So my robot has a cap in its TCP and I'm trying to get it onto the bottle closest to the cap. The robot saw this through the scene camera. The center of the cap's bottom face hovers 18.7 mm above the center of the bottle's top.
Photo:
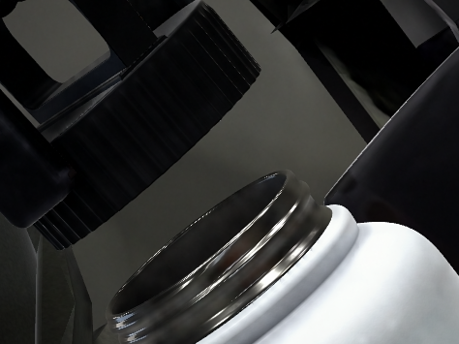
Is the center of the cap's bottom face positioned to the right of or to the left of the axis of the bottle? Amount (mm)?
Right, 5.4 mm

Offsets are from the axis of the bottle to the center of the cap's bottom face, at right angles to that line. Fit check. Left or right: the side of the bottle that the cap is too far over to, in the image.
Right

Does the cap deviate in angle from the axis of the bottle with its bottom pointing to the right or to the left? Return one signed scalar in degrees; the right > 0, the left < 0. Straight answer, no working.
4

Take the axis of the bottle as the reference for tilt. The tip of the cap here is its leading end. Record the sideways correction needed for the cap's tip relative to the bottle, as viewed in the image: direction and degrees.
Left, 4°

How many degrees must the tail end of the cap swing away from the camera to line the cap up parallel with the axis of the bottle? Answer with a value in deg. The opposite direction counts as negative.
-1

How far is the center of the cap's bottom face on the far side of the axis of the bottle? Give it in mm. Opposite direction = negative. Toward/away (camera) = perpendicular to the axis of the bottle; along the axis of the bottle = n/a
21.6

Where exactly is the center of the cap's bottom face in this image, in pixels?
(159, 159)

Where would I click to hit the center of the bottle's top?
(196, 241)

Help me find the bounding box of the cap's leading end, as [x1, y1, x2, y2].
[58, 67, 261, 251]

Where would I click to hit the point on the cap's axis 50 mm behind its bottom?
(23, 8)

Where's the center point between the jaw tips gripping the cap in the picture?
(145, 148)

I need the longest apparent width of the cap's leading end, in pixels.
274 px

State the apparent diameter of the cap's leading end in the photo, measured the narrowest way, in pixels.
28 px

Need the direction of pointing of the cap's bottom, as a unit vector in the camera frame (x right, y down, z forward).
[0.66, 0.73, 0.16]

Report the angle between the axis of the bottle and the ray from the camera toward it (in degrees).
81°

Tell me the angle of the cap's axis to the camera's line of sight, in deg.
84°

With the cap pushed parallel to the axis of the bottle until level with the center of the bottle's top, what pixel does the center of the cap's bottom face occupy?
(205, 217)

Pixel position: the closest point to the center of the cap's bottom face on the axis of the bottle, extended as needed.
(149, 181)

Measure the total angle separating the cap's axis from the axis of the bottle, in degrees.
4°
